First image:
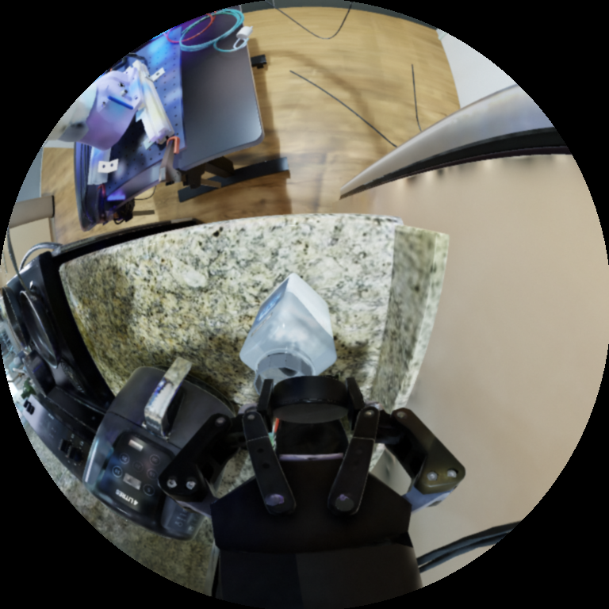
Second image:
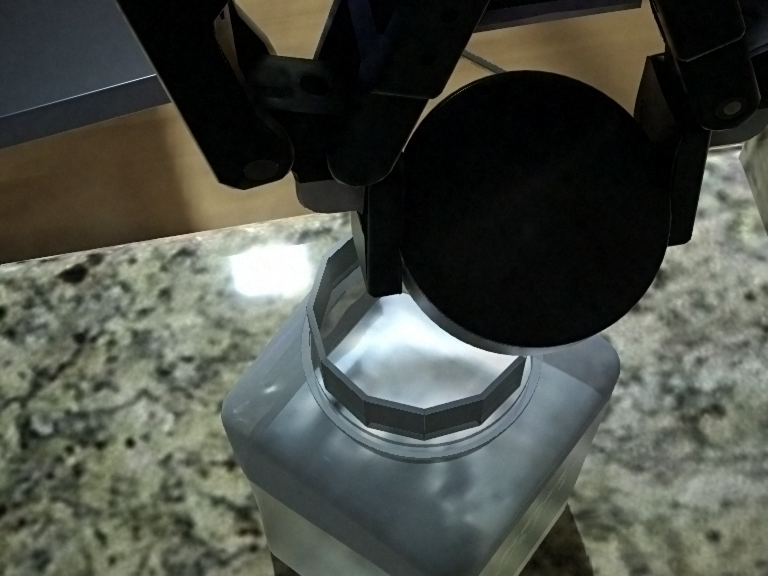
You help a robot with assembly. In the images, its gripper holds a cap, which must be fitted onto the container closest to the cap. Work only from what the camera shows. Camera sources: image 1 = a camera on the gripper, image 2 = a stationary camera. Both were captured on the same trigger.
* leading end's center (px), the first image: x=310, y=391
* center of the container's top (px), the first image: x=283, y=387
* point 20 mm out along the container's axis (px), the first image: x=280, y=406
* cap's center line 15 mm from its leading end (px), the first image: x=310, y=409
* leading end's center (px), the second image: x=519, y=224
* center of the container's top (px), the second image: x=422, y=306
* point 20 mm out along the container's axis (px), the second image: x=423, y=263
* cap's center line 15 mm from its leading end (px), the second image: x=530, y=211
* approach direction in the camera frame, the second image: [0.02, 0.44, 0.90]
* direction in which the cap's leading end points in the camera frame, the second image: [-0.05, 0.12, 0.99]
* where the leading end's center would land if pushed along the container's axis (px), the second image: x=515, y=251
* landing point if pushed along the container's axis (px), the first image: x=309, y=380

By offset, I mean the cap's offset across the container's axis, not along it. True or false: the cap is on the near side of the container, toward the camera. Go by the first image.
True

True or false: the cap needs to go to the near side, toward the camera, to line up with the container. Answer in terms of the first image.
False

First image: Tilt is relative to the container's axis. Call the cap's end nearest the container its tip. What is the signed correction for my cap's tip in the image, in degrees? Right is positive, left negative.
2°

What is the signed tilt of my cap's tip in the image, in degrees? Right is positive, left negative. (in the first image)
-2°

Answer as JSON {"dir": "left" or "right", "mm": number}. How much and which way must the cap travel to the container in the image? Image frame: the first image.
{"dir": "left", "mm": 21.3}

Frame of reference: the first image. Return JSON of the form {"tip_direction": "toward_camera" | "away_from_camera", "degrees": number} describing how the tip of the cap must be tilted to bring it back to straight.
{"tip_direction": "away_from_camera", "degrees": 19}

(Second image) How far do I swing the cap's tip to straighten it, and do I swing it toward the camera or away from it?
19°, toward the camera

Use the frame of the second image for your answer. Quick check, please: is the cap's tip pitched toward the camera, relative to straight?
No
